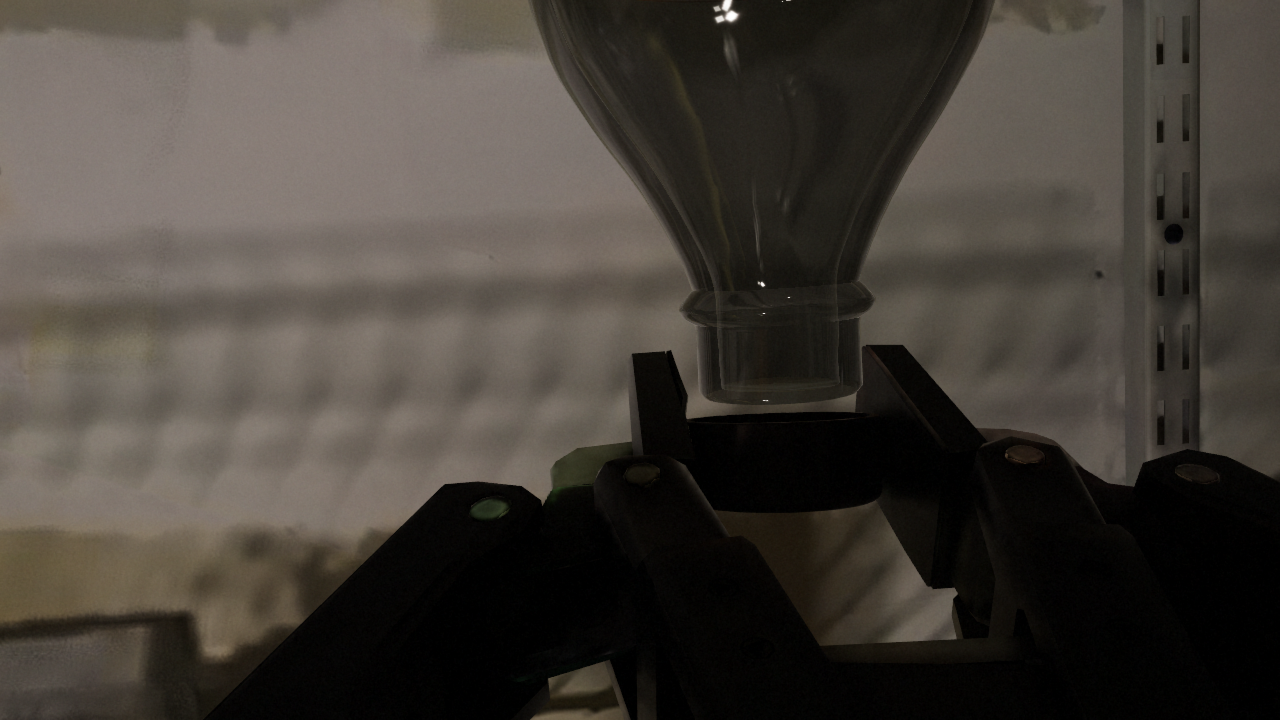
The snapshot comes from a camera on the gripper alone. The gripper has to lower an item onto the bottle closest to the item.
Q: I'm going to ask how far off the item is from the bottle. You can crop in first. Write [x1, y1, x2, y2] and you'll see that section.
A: [600, 260, 930, 590]
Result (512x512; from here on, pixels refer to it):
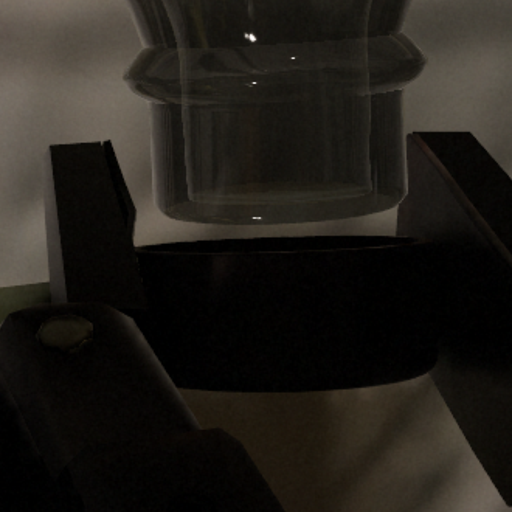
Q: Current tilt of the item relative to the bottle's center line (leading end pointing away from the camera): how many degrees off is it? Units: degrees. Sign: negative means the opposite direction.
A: +6
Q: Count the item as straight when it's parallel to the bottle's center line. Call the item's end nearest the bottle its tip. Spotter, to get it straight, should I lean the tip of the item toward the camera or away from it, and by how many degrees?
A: Toward the camera, 6°
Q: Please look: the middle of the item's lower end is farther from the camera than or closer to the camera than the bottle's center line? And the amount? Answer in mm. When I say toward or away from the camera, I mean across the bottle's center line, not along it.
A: 0.7 mm farther
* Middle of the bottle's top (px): (278, 208)
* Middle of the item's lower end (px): (278, 243)
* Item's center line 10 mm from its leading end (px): (282, 345)
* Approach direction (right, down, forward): [-0.05, -0.99, -0.10]
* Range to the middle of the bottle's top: 16.0 cm
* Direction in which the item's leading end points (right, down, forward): [-0.04, -1.00, 0.01]
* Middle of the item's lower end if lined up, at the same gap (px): (279, 244)
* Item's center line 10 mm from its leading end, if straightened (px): (282, 343)
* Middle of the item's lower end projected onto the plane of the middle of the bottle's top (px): (277, 207)
